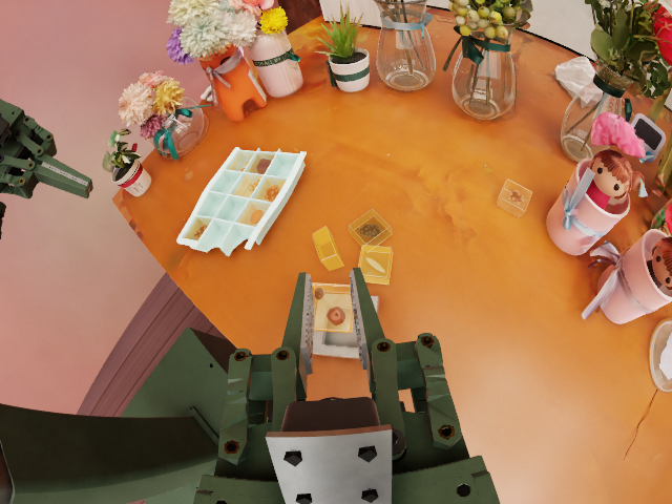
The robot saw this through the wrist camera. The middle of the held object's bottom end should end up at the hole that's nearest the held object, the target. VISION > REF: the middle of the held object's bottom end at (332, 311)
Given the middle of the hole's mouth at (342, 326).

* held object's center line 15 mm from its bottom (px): (331, 306)
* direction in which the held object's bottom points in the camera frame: [0.04, 0.40, 0.92]
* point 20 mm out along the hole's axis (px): (338, 321)
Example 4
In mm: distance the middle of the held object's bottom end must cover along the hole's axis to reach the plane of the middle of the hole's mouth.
Unclear when looking along the axis: probably 20 to 45 mm. A side view would help.
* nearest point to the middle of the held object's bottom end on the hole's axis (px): (333, 316)
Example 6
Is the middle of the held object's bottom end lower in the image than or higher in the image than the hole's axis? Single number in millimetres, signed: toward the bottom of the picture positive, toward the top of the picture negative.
-3.7
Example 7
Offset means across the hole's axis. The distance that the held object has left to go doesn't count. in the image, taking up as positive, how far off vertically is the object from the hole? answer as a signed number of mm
+3.7 mm
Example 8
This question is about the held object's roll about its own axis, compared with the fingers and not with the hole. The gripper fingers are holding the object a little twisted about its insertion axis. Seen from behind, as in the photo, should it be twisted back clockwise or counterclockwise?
Counterclockwise
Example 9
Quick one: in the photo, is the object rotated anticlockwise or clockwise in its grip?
It's rotated clockwise in its grip.
